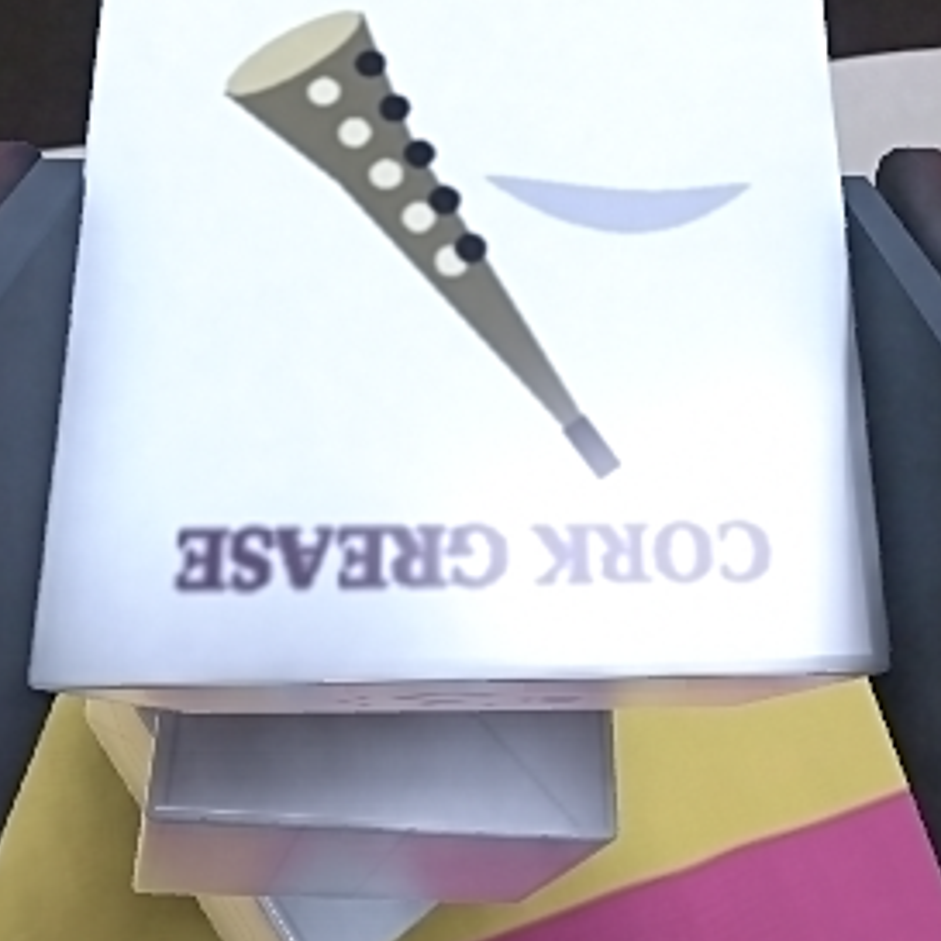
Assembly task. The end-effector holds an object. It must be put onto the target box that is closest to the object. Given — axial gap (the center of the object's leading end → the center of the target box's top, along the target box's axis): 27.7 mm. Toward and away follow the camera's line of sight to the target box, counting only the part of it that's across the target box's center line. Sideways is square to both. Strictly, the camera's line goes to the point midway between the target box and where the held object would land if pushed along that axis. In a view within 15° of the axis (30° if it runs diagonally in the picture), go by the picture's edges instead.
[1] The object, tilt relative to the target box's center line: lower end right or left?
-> right

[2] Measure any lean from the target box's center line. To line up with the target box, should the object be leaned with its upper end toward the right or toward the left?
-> Its upper end should be leaned toward the right.

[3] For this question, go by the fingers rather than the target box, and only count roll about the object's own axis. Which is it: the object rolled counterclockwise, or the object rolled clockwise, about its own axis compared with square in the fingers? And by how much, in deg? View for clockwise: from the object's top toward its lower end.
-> 0°

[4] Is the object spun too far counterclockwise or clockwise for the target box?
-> Counterclockwise

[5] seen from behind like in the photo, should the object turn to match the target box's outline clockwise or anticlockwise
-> clockwise

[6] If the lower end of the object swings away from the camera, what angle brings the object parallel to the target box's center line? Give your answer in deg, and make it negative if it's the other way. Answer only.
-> -17
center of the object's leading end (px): x=465, y=434
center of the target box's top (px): x=402, y=565
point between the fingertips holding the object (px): x=465, y=334
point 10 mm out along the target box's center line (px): x=425, y=524
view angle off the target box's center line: 23°
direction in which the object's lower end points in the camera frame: [-0.04, 0.40, 0.92]
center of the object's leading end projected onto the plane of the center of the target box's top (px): x=395, y=564
